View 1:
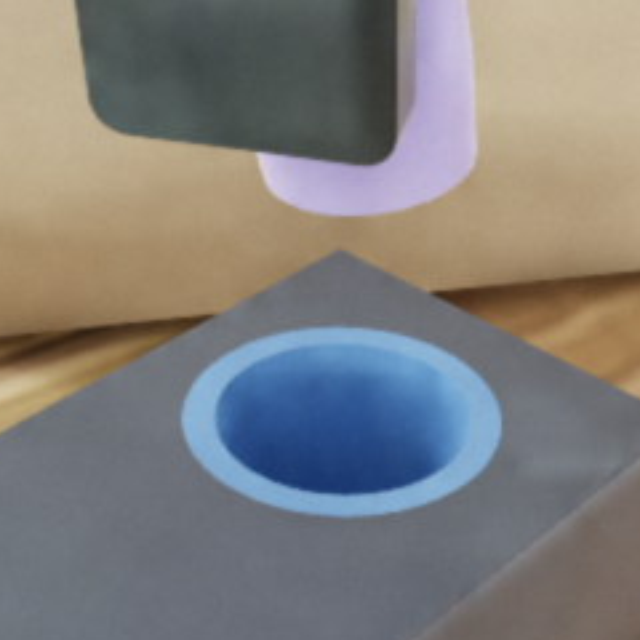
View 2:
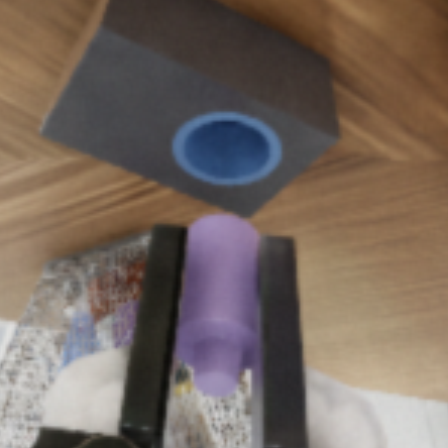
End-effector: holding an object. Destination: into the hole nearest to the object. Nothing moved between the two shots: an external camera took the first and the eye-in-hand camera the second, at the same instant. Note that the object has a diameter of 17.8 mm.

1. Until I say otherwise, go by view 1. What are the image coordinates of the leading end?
x=371, y=165

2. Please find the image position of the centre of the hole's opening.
x=344, y=415

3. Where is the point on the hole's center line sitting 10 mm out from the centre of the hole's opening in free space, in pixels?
x=344, y=318

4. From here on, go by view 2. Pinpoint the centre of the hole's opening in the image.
x=226, y=151

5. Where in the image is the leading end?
x=222, y=239

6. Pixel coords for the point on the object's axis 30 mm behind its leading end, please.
x=215, y=369

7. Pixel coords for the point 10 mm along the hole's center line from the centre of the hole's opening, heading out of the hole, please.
x=225, y=182

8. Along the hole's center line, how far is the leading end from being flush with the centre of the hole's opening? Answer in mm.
24.4 mm

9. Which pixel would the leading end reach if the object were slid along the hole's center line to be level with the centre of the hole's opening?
x=226, y=156

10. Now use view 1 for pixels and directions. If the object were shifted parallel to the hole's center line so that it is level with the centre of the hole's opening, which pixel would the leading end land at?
x=366, y=418

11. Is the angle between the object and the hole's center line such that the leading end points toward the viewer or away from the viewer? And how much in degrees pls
Toward, 1 deg

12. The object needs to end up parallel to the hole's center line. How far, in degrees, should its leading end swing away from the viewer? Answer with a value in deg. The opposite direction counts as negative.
1

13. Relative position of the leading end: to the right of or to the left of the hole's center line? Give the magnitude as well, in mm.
Right, 2.0 mm

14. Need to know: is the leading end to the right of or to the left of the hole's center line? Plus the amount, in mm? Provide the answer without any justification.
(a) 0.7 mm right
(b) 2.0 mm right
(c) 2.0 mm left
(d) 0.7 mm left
b
